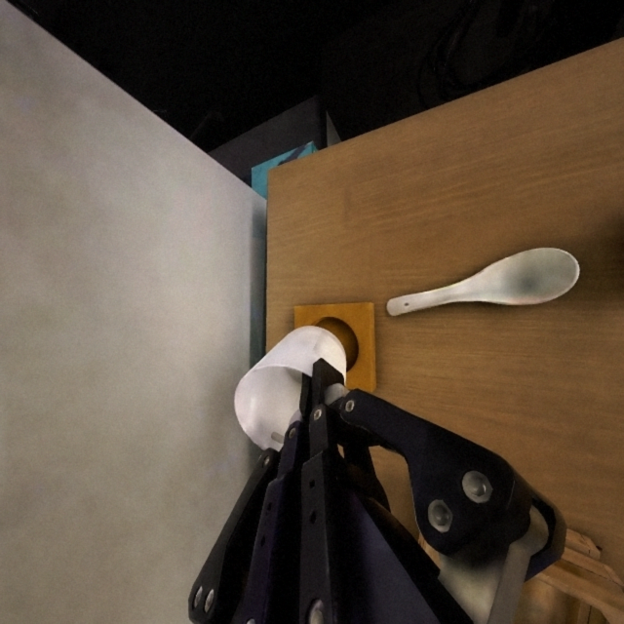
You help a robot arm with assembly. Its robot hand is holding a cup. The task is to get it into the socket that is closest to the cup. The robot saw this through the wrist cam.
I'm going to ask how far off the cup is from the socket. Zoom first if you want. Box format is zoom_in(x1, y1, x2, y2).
zoom_in(170, 250, 380, 460)
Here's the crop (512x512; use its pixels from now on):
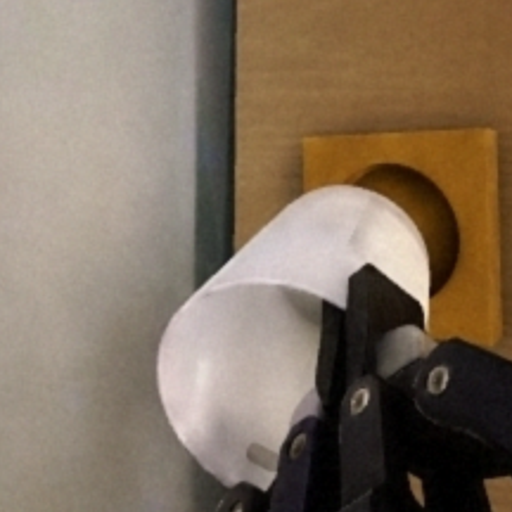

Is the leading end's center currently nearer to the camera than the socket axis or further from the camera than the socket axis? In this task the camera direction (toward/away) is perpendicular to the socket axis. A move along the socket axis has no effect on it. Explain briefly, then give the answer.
Leading end at (348, 259), socket at (388, 234)
Gap along the axis ≈ 38.9 mm
Pushed straight in, it lands at (386, 247)
Its miss has a component of 5.4 px further from the camera
Scale that way ≈ 1.96 px/mm
Offset = 5.4 / 1.96 = 2.8 mm
Answer: Further

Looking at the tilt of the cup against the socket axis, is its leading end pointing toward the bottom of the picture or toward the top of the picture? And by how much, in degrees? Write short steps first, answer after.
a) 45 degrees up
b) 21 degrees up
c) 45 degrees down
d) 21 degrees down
Leading end at (348, 259)
50 mm back along its center line: (316, 329)
If it were straight, that would be at (278, 281)
The difference has a component of 56.7 px toward the bottom of the picture
At about 3.18 px/mm, that's 56.7 / 3.18 = 17.8 mm
Its tail end leans asin(17.8 / 50) = 21° that way, so its leading end points toward the top of the picture
Answer: b

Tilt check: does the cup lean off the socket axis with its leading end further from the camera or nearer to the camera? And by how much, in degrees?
8 degrees further

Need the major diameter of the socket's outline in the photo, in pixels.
147

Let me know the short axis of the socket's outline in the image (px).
131

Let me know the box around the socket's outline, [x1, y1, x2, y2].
[325, 163, 459, 307]

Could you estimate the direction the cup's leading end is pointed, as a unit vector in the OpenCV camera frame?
[0.21, -0.27, 0.94]

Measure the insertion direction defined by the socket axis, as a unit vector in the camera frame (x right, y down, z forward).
[0.46, 0.03, 0.89]
